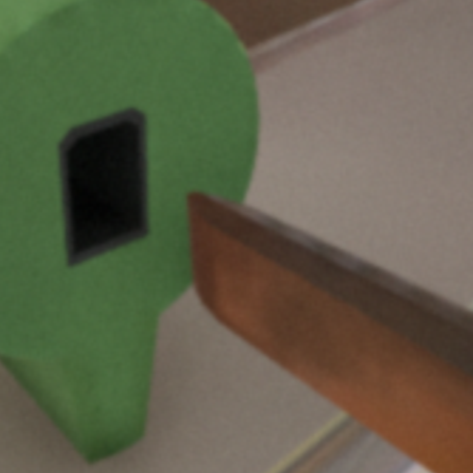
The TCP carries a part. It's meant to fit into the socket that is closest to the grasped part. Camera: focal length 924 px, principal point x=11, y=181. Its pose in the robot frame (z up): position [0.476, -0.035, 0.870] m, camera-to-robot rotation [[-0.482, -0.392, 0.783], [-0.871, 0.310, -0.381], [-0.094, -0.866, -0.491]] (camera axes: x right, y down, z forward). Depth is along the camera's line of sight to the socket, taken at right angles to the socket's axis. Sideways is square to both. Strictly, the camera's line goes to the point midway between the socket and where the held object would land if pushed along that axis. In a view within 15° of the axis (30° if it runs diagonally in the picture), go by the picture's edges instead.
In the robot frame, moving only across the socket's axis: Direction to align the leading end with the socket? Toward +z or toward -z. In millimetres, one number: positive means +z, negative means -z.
-2.6
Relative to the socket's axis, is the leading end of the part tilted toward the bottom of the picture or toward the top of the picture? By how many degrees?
3 deg down
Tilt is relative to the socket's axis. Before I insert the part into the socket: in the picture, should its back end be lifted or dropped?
Dropped
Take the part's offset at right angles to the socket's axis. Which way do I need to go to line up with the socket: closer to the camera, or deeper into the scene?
Deeper into the scene.
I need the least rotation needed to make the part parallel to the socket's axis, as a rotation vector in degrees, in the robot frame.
[0, -6, 1]
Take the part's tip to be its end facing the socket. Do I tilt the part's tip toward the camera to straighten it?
Yes.
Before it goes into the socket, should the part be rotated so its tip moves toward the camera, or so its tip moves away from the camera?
It should be rotated so its tip moves toward the camera.
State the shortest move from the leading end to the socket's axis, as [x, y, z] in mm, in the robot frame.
[0.0, -1.2, -2.6]
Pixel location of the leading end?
x=189, y=236
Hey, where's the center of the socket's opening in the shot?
x=105, y=186
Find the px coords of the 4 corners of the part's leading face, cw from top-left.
x=180, y=188, x=191, y=184, x=198, y=281, x=187, y=285
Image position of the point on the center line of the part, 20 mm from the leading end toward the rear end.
x=323, y=314
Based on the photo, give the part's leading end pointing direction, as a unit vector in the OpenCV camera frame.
[-0.46, -0.31, 0.83]
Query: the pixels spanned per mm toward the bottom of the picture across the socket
7.9
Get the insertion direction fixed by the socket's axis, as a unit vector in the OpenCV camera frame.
[-0.48, -0.39, 0.78]
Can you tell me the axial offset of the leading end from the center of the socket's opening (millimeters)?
18.3
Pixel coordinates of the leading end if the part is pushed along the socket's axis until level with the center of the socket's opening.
x=96, y=172
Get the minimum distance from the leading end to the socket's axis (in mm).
2.9
